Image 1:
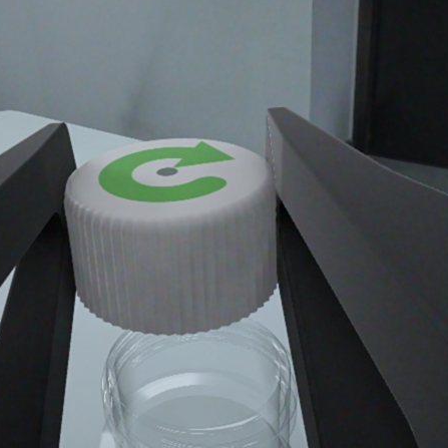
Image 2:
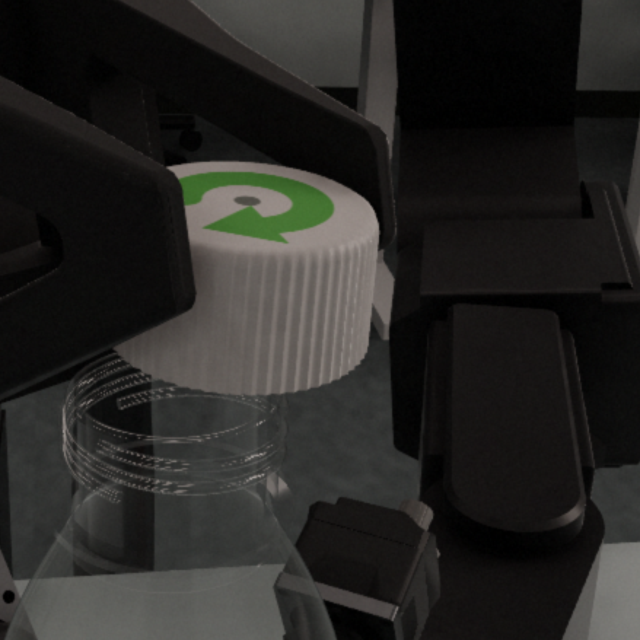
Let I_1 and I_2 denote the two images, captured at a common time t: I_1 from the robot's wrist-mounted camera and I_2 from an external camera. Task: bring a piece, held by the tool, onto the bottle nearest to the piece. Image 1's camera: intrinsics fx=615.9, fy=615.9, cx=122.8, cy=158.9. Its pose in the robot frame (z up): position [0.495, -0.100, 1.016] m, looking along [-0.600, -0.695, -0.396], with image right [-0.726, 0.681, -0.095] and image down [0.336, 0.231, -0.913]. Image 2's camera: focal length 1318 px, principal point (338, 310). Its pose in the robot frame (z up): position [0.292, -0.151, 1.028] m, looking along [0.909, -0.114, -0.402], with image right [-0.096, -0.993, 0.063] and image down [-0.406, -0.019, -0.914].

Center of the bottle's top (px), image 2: (174, 388)
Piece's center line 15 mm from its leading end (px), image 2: (246, 217)
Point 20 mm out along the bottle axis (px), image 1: (188, 246)
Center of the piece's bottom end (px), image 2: (238, 332)
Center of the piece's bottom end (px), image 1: (175, 271)
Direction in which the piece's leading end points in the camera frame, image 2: [-0.09, 0.90, 0.42]
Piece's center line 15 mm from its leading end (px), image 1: (168, 184)

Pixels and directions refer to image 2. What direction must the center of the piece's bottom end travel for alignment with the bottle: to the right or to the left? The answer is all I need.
Left
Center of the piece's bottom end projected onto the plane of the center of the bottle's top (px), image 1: (179, 324)
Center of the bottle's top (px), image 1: (195, 360)
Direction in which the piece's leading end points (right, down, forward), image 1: [0.10, 0.93, 0.36]

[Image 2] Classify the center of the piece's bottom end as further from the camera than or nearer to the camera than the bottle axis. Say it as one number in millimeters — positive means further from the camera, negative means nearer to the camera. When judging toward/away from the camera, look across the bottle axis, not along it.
-4.6

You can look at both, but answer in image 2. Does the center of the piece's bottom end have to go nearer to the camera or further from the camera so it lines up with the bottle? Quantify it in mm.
Further, 4.6 mm

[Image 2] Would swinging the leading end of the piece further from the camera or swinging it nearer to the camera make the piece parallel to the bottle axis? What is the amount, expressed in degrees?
Nearer, 1 degree

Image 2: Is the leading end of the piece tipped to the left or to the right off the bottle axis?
Left

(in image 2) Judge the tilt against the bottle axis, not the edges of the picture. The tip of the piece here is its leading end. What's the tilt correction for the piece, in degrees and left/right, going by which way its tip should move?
2° right
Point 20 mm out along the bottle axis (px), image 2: (177, 241)
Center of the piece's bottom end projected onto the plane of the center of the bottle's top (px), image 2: (235, 406)
